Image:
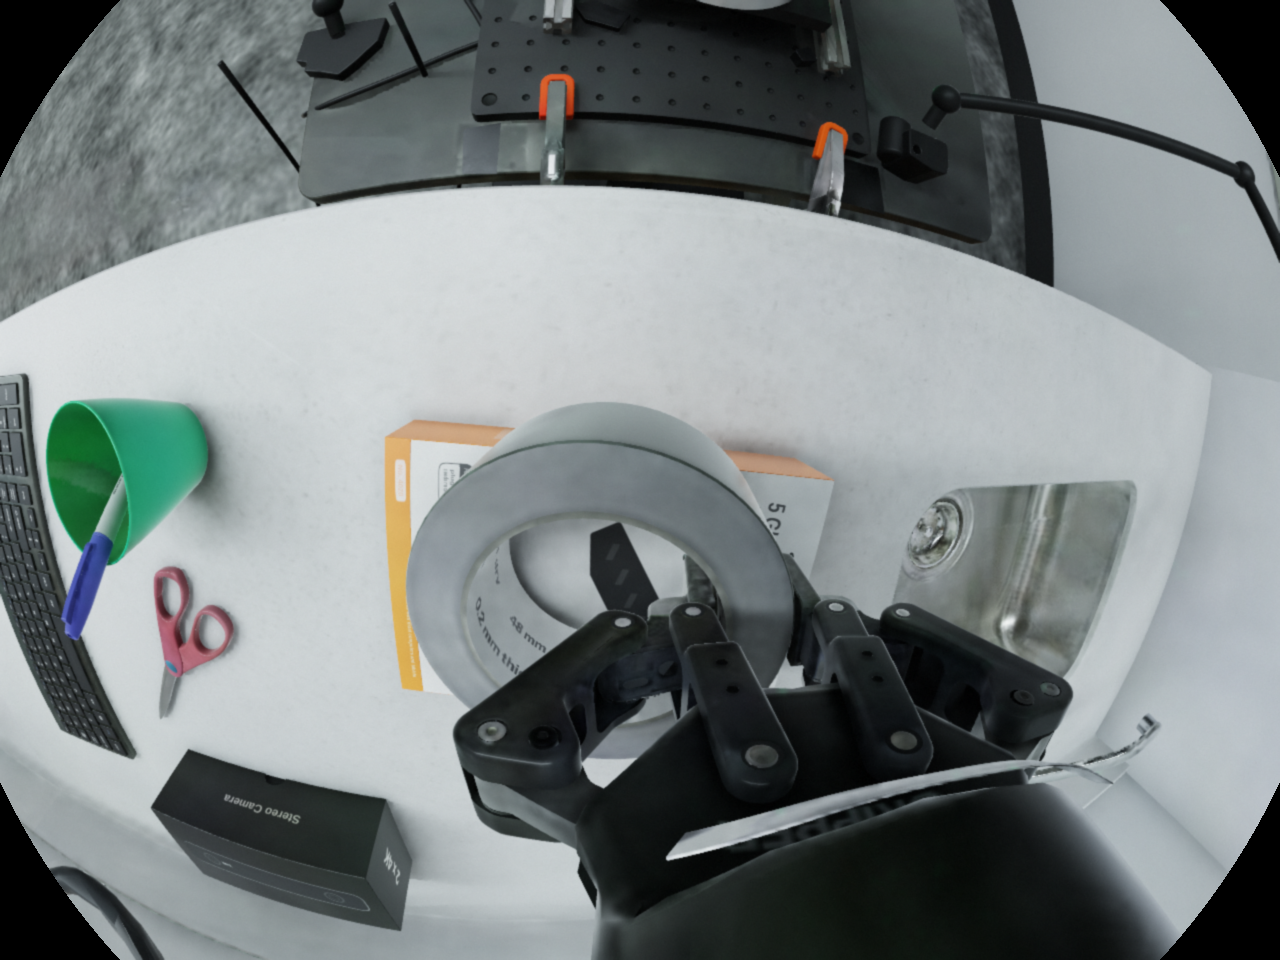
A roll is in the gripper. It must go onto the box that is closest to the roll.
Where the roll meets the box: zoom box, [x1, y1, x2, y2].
[190, 60, 950, 820]
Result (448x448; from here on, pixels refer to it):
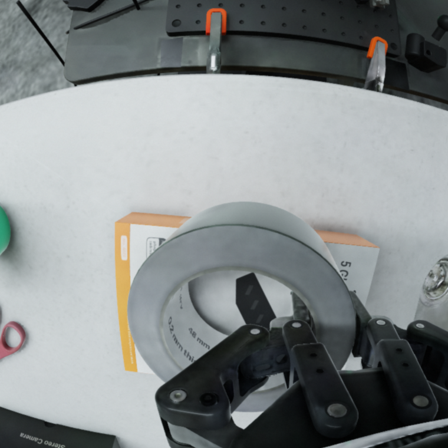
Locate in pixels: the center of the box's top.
(245, 317)
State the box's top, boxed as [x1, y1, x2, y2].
[114, 221, 380, 377]
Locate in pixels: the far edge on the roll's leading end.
(260, 359)
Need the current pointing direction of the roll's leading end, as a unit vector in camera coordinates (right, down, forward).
[0.03, -0.34, 0.94]
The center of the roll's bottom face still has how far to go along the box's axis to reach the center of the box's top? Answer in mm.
18 mm
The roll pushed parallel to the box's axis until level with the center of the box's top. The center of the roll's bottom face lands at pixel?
(243, 281)
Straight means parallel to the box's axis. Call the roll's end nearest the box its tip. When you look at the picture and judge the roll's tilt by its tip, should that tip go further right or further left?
The tip should go further left.
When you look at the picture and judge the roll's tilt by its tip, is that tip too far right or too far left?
The tip is too far right.
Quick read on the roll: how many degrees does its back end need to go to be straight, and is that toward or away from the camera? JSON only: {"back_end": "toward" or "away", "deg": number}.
{"back_end": "toward", "deg": 2}
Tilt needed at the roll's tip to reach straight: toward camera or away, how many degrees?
Away, 2°
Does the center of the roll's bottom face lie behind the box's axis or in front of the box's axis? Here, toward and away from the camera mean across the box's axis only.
in front
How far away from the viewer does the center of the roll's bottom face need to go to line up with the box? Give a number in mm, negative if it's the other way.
29
